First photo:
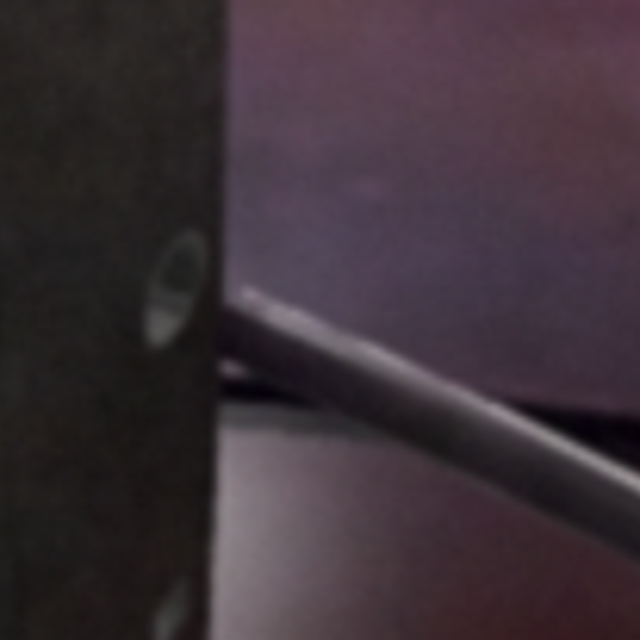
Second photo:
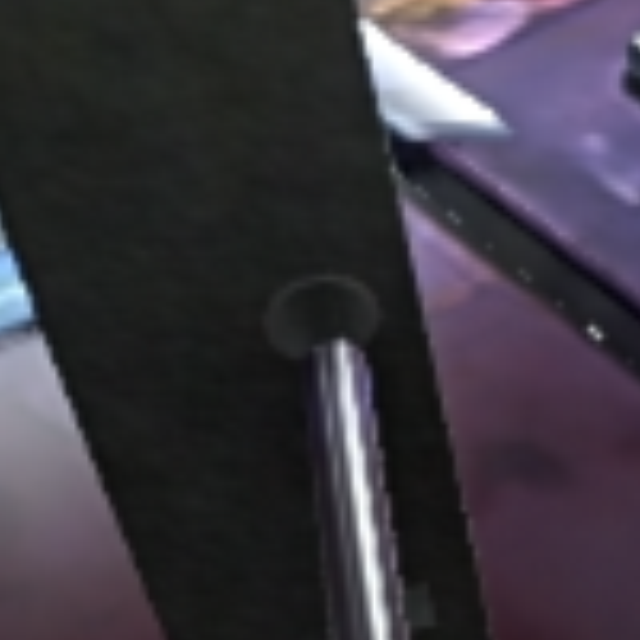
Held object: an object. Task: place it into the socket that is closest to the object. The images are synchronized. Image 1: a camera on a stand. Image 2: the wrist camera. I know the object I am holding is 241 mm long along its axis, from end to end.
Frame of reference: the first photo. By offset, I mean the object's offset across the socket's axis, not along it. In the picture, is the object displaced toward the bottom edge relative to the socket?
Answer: Yes

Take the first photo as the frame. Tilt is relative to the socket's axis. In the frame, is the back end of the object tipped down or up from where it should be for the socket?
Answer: down

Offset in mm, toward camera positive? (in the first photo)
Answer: -1.5 mm

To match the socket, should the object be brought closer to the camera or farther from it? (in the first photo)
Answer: Closer
